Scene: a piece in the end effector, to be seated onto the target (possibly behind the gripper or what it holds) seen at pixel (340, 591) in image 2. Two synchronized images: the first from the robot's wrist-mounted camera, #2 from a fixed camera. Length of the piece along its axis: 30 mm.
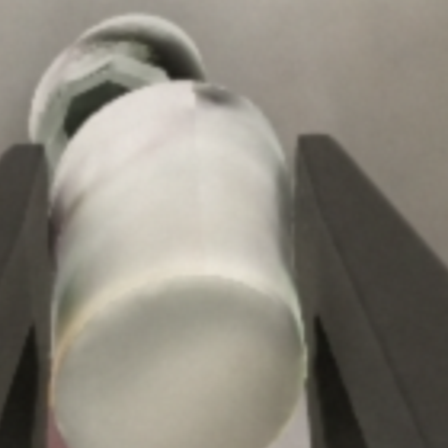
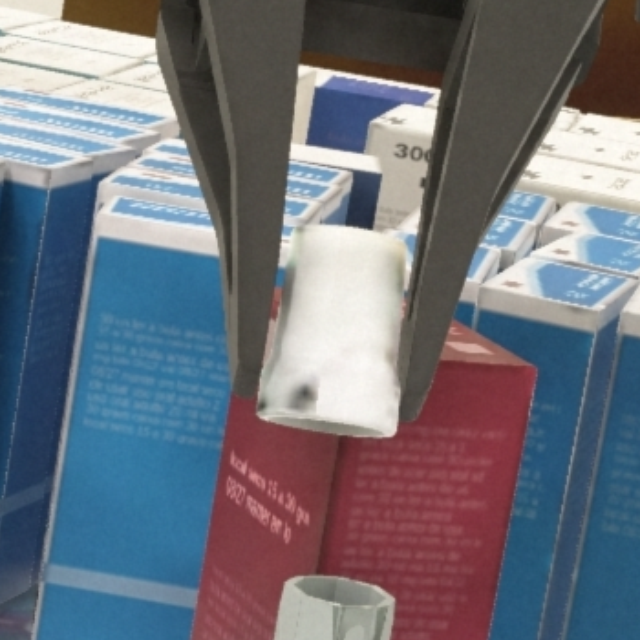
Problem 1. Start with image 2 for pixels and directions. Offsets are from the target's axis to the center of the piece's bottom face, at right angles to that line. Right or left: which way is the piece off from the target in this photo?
It's off to the left.
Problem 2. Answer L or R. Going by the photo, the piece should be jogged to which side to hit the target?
R
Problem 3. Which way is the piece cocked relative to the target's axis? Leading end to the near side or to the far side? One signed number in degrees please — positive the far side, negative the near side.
-18
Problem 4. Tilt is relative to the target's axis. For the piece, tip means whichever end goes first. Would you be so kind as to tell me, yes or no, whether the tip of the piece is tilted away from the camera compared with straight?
No
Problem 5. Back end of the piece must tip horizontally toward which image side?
Right
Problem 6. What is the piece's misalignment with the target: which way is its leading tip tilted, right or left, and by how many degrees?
Right, 2 degrees
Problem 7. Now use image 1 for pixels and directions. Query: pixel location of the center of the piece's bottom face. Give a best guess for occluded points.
(168, 184)
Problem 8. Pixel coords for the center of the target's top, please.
(110, 146)
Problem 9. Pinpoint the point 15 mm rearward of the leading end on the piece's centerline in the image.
(173, 273)
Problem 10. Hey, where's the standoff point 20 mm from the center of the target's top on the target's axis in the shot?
(100, 175)
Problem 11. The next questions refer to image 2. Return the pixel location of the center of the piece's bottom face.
(325, 426)
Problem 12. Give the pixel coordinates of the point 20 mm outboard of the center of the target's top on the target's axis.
(362, 466)
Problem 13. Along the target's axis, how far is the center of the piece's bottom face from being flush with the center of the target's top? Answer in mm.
25.3 mm
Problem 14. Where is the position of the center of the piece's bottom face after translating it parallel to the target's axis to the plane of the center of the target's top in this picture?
(298, 584)
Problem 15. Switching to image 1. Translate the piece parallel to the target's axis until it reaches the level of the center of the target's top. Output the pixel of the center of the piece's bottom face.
(168, 146)
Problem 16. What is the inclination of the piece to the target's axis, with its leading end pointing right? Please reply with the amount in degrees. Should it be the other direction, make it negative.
-1
